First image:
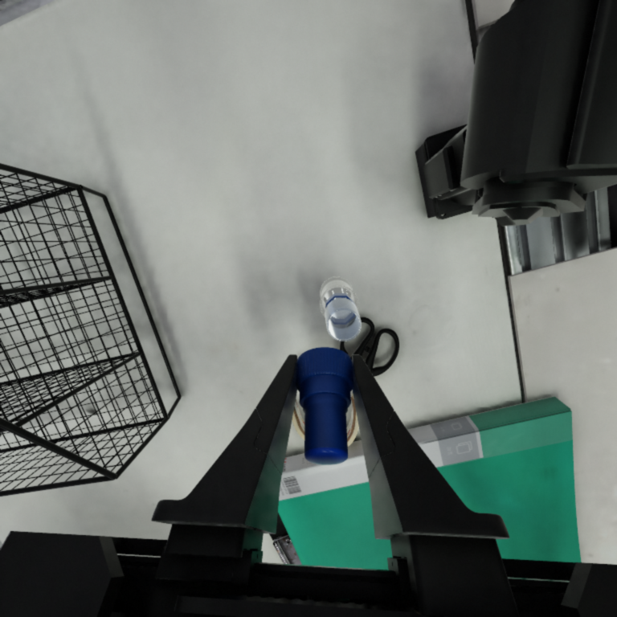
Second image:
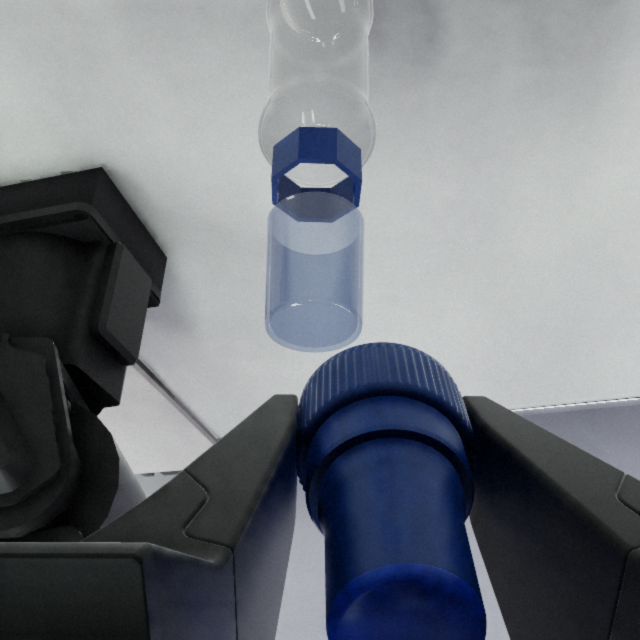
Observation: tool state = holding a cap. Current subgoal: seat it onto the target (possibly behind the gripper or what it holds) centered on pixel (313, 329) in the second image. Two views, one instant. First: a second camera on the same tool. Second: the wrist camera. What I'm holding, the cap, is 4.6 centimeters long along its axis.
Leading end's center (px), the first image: (324, 362)
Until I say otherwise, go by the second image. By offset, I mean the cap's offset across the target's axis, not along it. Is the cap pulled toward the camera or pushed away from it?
pulled
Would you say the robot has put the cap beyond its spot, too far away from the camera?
No
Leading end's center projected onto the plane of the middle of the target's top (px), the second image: (374, 295)
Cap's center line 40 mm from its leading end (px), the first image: (325, 445)
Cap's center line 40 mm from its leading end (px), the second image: (402, 600)
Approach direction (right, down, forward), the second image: [0.01, -0.84, 0.55]
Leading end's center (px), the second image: (379, 415)
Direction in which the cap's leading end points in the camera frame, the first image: [0.02, -0.72, 0.69]
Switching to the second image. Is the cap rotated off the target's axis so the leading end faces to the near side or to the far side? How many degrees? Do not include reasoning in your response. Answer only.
Far side, 33 deg
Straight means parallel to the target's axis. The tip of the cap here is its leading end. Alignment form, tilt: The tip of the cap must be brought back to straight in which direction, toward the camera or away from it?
The tip must be brought back 33° toward the camera.
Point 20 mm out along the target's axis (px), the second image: (311, 418)
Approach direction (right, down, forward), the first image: [0.06, -0.22, 0.97]
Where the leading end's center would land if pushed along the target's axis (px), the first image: (324, 345)
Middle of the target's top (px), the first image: (344, 325)
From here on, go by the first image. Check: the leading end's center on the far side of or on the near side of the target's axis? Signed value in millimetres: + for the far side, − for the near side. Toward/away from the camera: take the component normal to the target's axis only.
11
